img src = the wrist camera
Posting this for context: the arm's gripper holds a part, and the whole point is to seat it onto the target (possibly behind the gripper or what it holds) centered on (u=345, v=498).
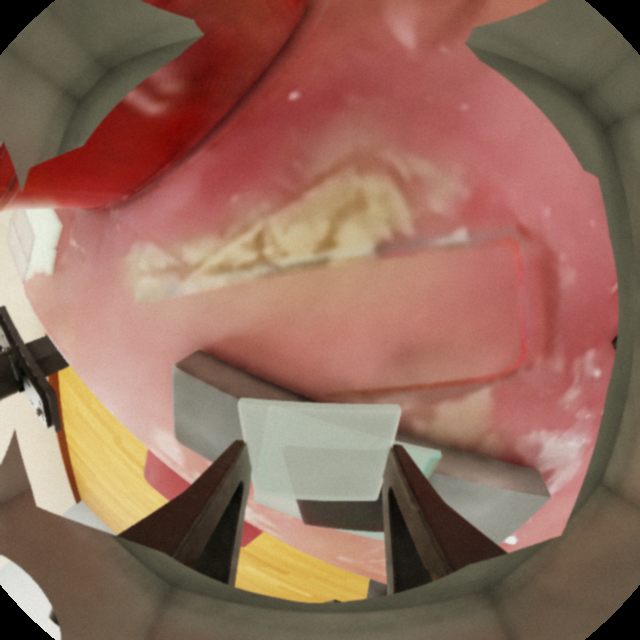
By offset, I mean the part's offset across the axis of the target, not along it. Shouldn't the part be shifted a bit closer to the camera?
No
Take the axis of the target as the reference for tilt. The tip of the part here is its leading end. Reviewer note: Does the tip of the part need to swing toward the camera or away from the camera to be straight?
The tip needs to swing 4.5° away from the camera.
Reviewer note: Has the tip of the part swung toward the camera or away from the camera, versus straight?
The tip has swung 4.5° toward the camera.
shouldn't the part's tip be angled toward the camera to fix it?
no
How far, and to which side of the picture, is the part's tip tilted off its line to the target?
12.7° to the left
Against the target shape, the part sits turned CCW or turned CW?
CW
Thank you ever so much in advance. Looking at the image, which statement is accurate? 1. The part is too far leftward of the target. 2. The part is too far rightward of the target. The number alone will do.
1
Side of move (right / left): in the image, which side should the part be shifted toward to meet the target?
Right
